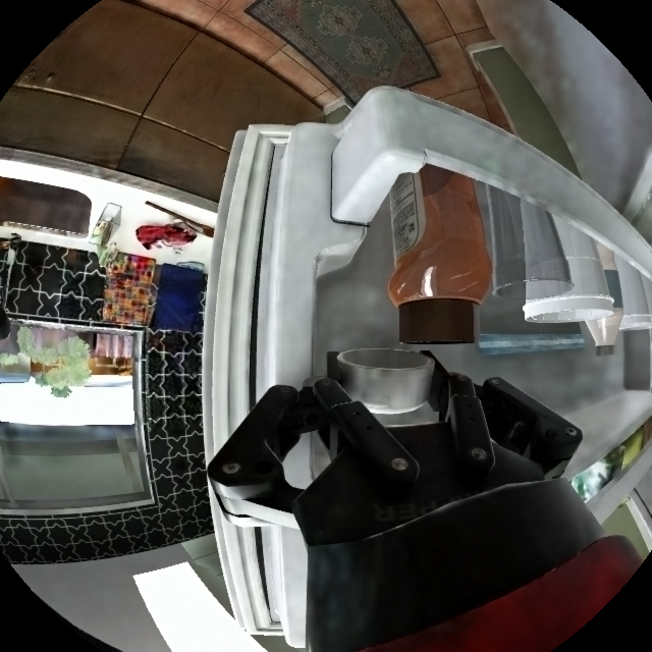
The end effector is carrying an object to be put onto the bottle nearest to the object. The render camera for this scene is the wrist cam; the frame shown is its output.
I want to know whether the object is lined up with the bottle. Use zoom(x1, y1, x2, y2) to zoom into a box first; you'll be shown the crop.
zoom(240, 170, 590, 520)
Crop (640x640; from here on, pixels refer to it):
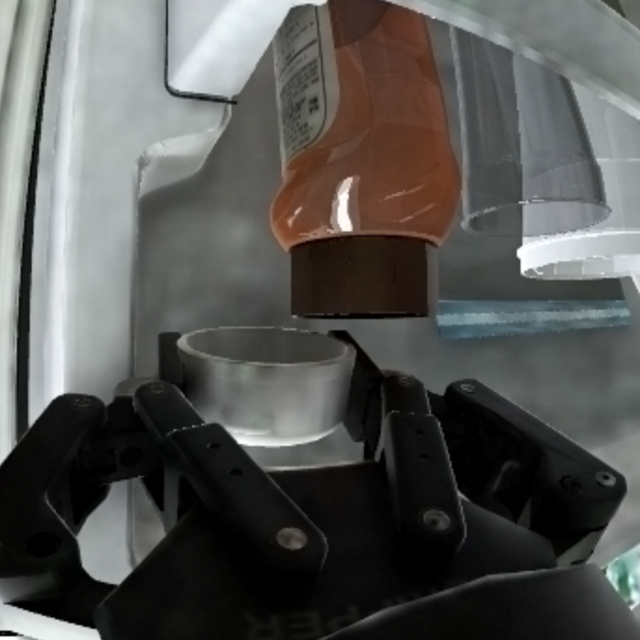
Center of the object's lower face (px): (266, 342)
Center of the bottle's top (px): (364, 317)
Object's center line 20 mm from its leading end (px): (262, 405)
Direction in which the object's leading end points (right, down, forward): [0.02, -0.99, -0.10]
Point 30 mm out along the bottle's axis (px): (361, 412)
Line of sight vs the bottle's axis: 88°
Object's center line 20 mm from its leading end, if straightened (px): (264, 408)
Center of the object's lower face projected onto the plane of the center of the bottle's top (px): (267, 316)

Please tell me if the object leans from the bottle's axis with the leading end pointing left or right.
Right

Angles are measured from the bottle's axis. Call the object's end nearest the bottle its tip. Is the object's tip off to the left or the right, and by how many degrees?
The right, 3°

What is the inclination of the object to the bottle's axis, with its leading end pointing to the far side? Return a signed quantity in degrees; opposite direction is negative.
-11

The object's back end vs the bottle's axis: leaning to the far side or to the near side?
Far side

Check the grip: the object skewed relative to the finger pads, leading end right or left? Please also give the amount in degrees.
Right, 1°
